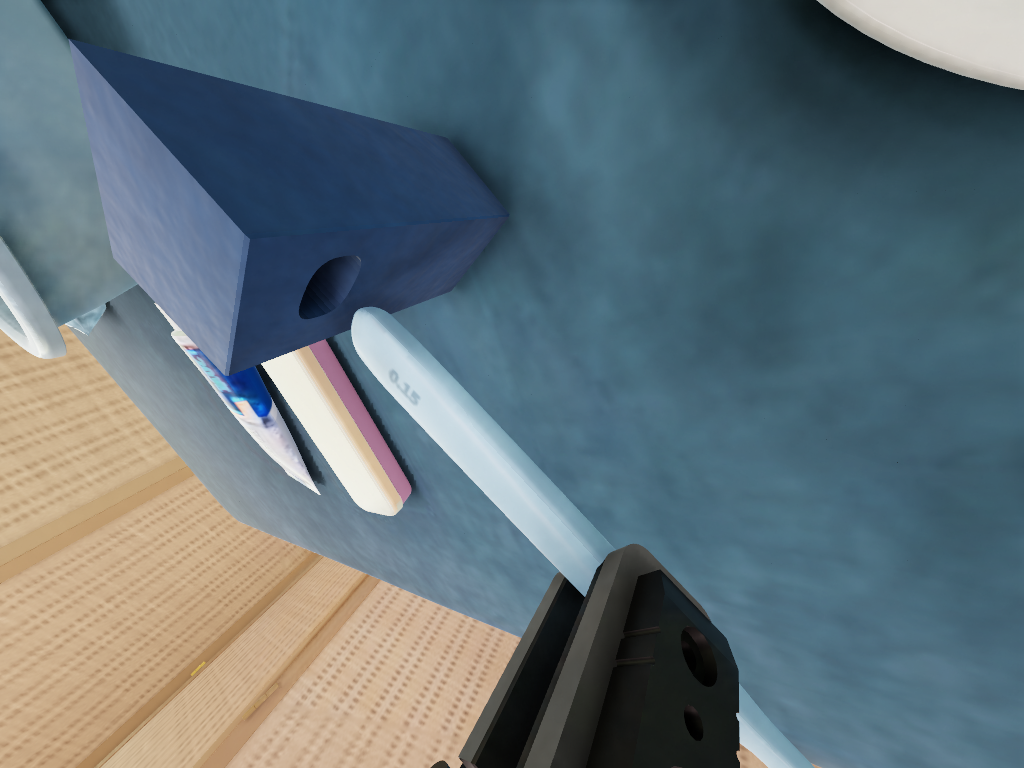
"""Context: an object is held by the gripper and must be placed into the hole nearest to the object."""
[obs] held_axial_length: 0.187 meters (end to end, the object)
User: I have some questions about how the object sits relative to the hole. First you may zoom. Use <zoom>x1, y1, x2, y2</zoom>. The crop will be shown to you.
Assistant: <zoom>220, 210, 490, 480</zoom>
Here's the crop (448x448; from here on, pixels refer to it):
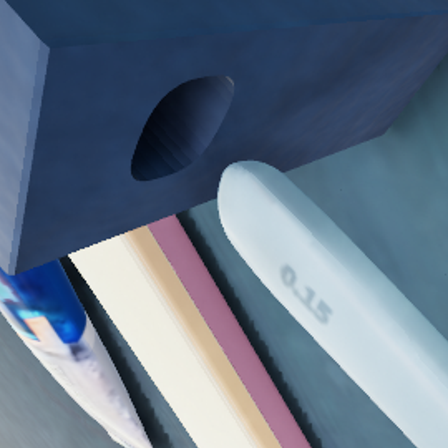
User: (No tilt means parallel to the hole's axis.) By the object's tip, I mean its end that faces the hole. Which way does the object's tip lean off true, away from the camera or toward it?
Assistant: Away
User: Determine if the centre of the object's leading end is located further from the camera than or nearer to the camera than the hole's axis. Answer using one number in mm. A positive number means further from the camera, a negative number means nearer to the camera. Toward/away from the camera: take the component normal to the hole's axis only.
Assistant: +9
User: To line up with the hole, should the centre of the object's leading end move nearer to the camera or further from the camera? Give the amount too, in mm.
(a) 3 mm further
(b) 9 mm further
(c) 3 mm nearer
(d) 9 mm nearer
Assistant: d
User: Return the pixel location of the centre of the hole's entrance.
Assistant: (182, 131)
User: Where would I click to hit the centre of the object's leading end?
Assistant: (226, 174)
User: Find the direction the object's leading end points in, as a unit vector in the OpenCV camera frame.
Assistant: [-0.69, -0.71, 0.14]
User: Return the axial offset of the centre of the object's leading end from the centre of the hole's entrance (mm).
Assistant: 4
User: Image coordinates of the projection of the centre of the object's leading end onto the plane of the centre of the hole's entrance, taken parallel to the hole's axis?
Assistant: (206, 152)
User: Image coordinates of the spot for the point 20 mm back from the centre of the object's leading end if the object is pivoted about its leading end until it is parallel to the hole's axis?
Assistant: (317, 277)
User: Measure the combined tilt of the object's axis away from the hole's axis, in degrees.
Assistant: 13
